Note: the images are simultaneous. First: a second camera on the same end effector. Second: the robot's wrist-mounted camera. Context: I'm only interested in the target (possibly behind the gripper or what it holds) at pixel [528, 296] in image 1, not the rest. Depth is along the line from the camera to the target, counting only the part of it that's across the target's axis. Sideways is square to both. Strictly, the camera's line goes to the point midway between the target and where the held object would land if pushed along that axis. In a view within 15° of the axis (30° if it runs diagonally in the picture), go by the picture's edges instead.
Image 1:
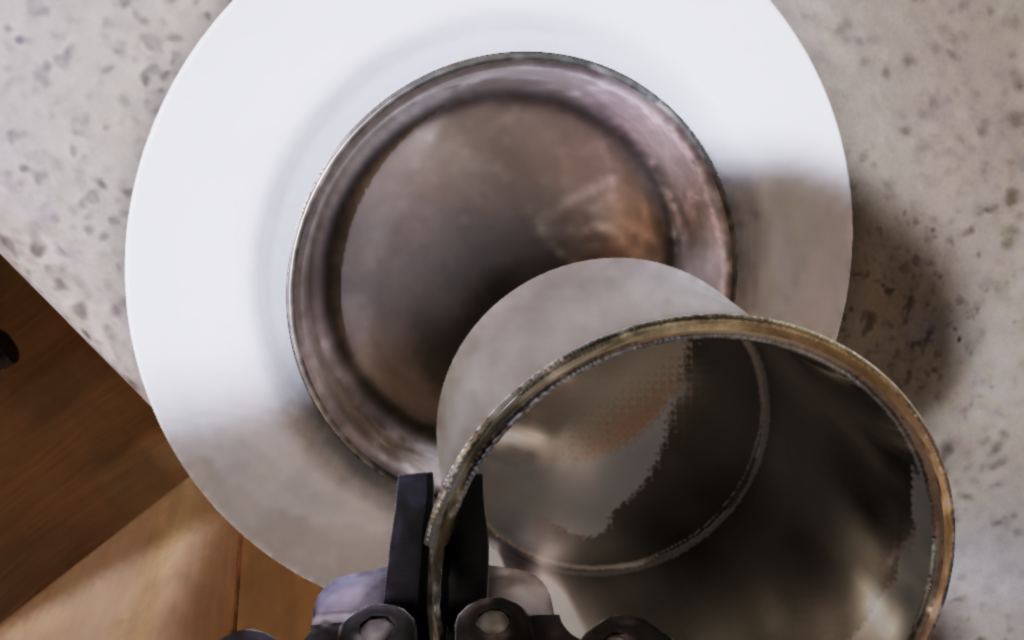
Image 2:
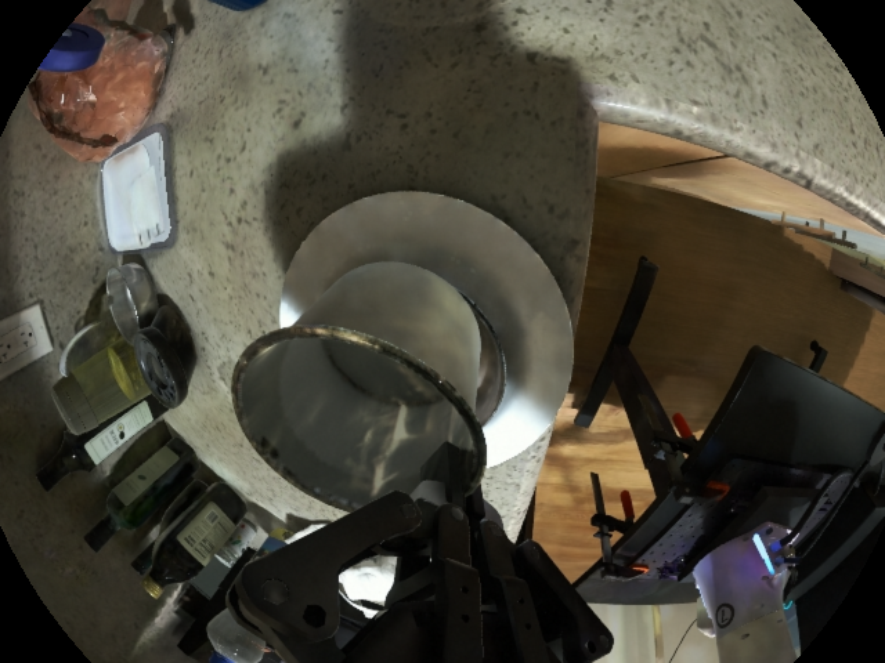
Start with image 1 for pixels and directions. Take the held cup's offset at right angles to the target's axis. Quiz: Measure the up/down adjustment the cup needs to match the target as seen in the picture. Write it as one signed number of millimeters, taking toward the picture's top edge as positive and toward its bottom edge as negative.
+30.4 mm
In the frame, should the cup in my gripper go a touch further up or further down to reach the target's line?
up
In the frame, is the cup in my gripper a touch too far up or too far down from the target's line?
down
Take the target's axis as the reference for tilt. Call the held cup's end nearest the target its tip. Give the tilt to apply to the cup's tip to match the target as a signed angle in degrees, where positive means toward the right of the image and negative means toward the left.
-9°
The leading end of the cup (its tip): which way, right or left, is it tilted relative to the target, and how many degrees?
Right, 9°
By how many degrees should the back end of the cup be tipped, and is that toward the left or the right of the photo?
9°, toward the right.
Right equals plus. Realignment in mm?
-15.1 mm
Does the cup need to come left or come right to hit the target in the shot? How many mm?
Left, 15.1 mm
